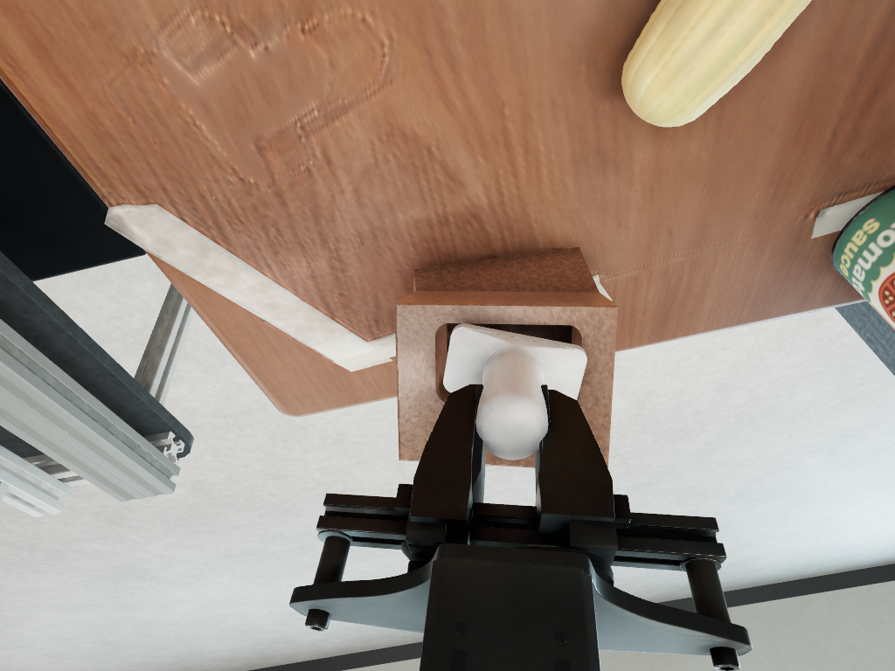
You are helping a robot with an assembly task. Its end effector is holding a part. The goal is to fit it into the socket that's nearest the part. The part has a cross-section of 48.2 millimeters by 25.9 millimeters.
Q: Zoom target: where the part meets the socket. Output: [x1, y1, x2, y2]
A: [350, 270, 630, 550]
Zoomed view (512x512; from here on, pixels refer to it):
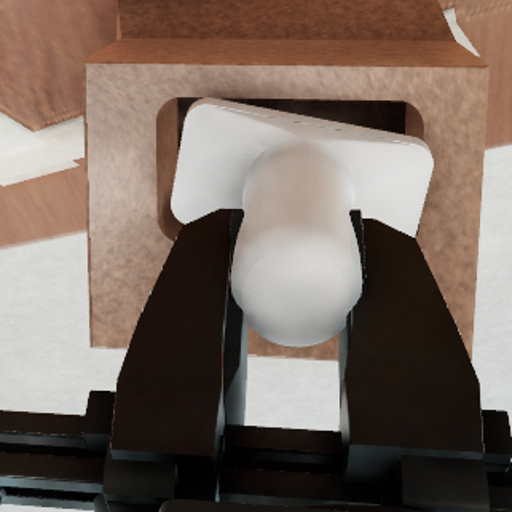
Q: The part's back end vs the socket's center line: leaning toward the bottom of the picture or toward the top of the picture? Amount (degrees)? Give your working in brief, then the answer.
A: Leading end at [298, 176]
50 mm back along its center line: [295, 292]
If it were straight, that would be at [296, 265]
The difference has a component of 28.4 px toward the bottom of the picture
At about 6.43 px/mm, that's 28.4 / 6.43 = 4.4 mm
Its back end leans asin(4.4 / 50) = 5° that way, so its leading end points toward the top of the picture
Answer: 5° down
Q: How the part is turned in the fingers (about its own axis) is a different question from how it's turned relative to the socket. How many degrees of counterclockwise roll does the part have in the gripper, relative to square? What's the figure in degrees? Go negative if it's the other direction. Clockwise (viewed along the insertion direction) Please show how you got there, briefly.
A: Across its leading end, its midline runs from [180, 153] to [419, 200]
Square in the fingers, that would run from [179, 172] to [422, 180]
So it's rolled about 10° clockwise
Answer: -10
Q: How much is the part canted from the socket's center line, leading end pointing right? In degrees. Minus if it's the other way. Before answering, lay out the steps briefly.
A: Leading end at [298, 176]
50 mm back along its center line: [295, 292]
If it were straight, that would be at [296, 265]
The difference has a component of 0.1 px right
At about 6.86 px/mm, that's 0.1 / 6.86 = 0.0 mm
Its back end leans asin(0.0 / 50) = 0° that way
Answer: 0
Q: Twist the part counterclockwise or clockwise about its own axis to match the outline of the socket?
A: counterclockwise
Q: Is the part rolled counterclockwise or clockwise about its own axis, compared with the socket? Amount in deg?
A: 10° clockwise
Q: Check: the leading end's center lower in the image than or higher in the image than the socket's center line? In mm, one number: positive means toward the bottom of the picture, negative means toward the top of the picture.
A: +0.1
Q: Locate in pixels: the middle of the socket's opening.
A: [286, 174]
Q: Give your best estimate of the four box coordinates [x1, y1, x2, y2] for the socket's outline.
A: [155, 96, 425, 251]
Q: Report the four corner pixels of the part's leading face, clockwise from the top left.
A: [190, 92], [435, 139], [404, 259], [170, 211]
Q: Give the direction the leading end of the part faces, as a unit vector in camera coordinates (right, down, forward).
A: [0.13, -0.28, 0.95]
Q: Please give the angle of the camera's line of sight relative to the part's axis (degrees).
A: 20
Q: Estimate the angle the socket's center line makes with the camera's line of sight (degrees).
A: 15
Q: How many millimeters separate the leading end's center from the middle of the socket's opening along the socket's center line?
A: Hard to tell from nearly end-on: about 0 to 12 mm. A side view would help.
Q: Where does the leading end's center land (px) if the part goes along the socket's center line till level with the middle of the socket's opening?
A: [298, 174]
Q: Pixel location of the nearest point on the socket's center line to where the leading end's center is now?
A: [286, 175]
